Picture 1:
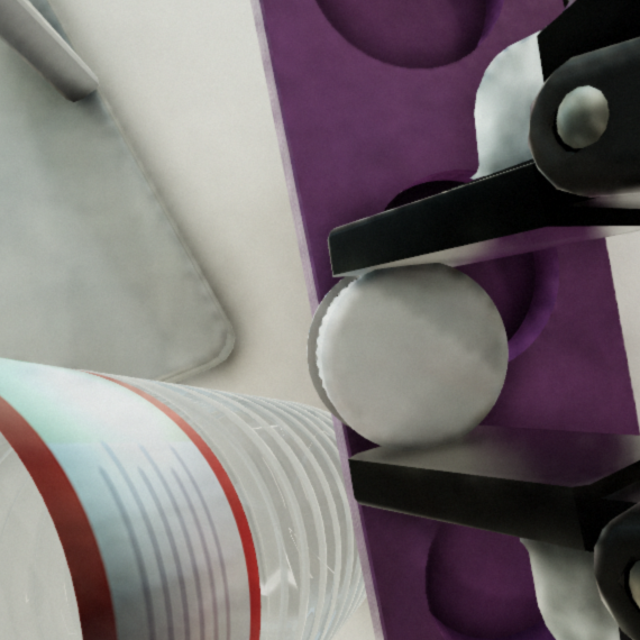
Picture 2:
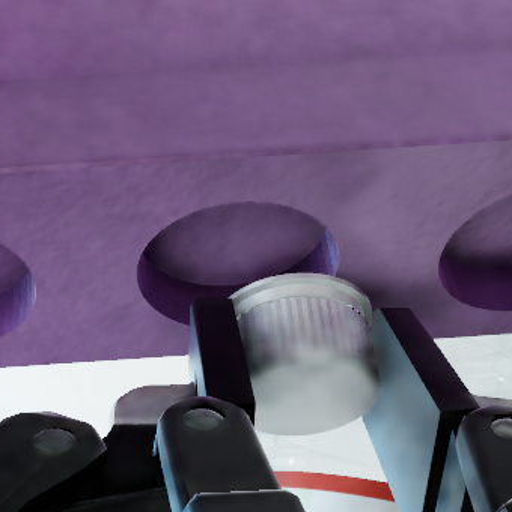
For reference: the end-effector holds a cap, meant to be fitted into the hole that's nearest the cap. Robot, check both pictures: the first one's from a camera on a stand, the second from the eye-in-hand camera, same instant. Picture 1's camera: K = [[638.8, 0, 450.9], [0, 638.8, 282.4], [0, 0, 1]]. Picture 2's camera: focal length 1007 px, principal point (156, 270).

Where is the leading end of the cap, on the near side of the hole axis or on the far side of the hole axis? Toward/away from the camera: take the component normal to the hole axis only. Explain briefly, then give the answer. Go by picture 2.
Picture 2: leading end at (291, 319), hole at (237, 270)
Picture 1: leading end at (396, 348), hole at (466, 271)
Let g be the gap along the axis, d the offset away from picture 2's camera, and s the offset to the right in picture 2
s ≈ 7.7 mm
In picture 2 it looks 9.6 mm out along the axis: 0.78 g + 0.62 d - 0.02 s = 9.6
In picture 1 it looks -12.3 mm out along the axis: 0.31 g - 0.93 d + 0.19 s = -12.3
Solving: g = 0.6 mm, d = 15.0 mm
Answer: Far side

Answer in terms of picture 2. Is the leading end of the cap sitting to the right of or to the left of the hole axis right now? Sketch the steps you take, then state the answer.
Leading end at (291, 319), hole at (237, 270)
Gap along the axis ≈ 0.5 mm
Pushed straight in, it lands at (291, 316)
Its miss has a component of 45.8 px right
Scale that way ≈ 5.98 px/mm
Offset = 45.8 / 5.98 = 7.7 mm
Answer: Right
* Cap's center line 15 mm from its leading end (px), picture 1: (418, 354)
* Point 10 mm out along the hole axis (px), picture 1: (487, 268)
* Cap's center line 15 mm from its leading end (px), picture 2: (302, 393)
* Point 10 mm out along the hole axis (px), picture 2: (244, 320)
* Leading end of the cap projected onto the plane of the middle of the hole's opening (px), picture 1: (395, 348)

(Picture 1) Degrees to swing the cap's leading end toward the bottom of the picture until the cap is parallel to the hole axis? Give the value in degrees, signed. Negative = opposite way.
-1

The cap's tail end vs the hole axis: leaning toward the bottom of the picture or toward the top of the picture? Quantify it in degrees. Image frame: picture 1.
Up, 1°

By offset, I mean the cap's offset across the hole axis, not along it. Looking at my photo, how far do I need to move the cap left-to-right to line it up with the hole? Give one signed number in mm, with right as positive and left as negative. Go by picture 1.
+11.6 mm

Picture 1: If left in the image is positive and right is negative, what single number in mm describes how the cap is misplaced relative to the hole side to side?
+11.6 mm
